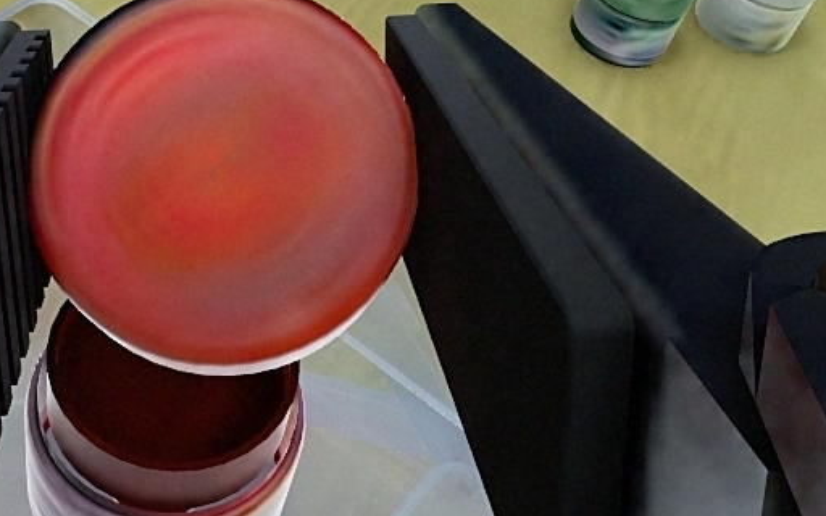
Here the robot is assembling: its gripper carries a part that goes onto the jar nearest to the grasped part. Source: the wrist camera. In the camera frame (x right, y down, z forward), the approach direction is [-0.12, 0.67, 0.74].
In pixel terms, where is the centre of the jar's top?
[174, 354]

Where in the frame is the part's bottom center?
[223, 191]

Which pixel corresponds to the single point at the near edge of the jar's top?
[155, 470]

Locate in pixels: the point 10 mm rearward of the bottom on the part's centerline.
[221, 167]

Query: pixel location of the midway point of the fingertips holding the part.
[222, 121]

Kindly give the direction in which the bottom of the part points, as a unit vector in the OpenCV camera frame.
[0.01, 0.23, 0.97]

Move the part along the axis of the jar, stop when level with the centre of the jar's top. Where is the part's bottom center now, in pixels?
[196, 352]

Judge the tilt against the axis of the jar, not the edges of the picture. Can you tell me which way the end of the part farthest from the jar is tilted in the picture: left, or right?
Left

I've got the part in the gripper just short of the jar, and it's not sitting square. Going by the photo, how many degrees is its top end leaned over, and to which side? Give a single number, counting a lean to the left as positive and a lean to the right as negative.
3.7°

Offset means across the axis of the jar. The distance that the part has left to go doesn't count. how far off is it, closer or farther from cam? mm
farther, 0.6 mm

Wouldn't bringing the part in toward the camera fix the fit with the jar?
Yes

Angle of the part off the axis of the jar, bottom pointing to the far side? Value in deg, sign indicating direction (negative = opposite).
29.6
